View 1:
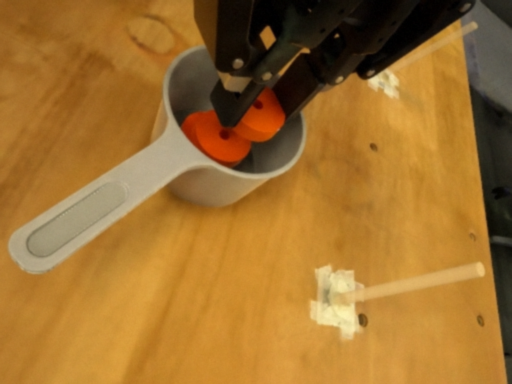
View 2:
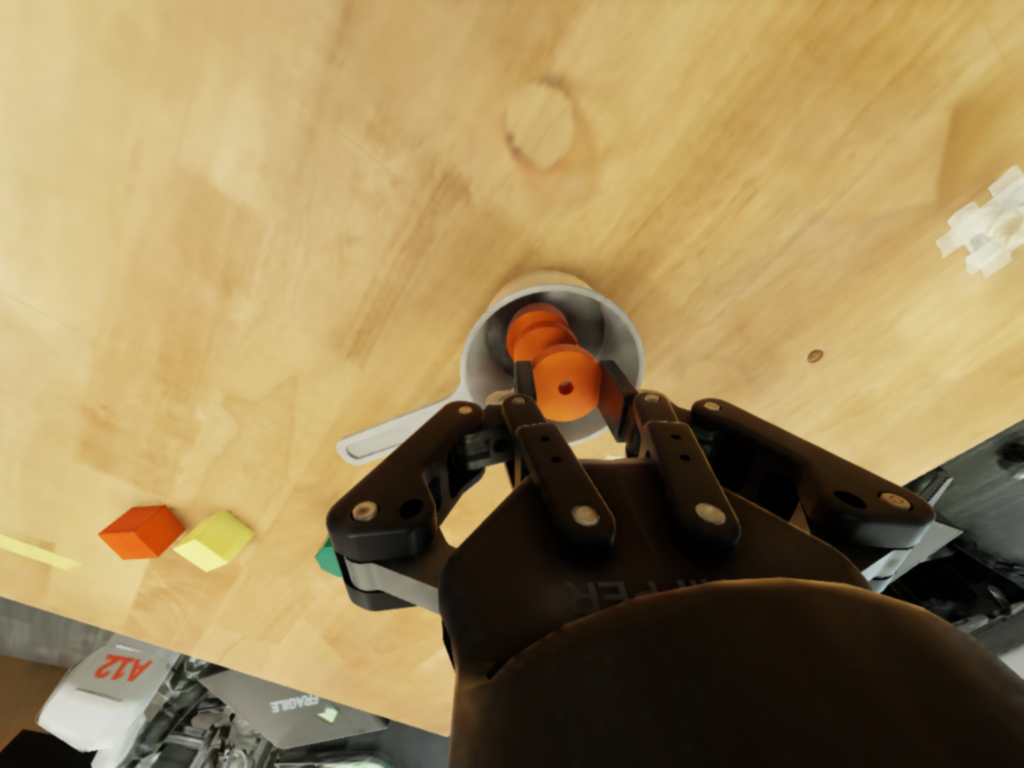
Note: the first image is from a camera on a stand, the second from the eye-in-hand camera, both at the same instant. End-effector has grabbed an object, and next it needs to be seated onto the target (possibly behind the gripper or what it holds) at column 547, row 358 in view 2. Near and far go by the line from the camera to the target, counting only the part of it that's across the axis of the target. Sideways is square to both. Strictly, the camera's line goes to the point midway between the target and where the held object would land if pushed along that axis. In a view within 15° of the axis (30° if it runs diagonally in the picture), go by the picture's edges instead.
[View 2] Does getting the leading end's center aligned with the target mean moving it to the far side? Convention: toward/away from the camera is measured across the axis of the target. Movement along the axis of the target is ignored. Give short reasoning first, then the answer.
View 2: leading end at (562,379), target at (547,358)
View 1: leading end at (249,115), target at (224,134)
Let g be the gap along the axis, d the offset away from view 2's camera, and s the offset to the right in view 2
s ≈ 5.9 mm
In view 2 it looks 10.8 mm out along the axis: 0.42 g + 0.91 d - 0.03 s = 10.8
In view 1 it looks 17.3 mm out along the axis: 0.64 g - 0.35 d + 0.69 s = 17.3
Solving: g = 21.8 mm, d = 2.0 mm
Final answer: no
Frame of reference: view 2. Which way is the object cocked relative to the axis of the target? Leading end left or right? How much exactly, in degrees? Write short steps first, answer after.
Leading end at (562,379)
10 mm back along its center line: (565,388)
If it were straight, that would be at (564,389)
The difference has a component of 1.4 px right
At about 2.19 px/mm, that's 1.4 / 2.19 = 0.6 mm
Its rear end leans asin(0.6 / 10) = 3° that way, so its leading end points left
Final answer: 3 deg left
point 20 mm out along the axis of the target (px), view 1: (238,116)
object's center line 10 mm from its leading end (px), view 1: (257,104)
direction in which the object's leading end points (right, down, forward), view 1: [-0.47, 0.44, 0.76]
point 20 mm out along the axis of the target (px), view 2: (549,375)
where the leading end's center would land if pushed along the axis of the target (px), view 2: (558,360)
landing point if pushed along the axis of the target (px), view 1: (233,134)
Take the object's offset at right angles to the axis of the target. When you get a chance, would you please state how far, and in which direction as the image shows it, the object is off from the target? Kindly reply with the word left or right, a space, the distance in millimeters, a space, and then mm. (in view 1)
right 4.4 mm
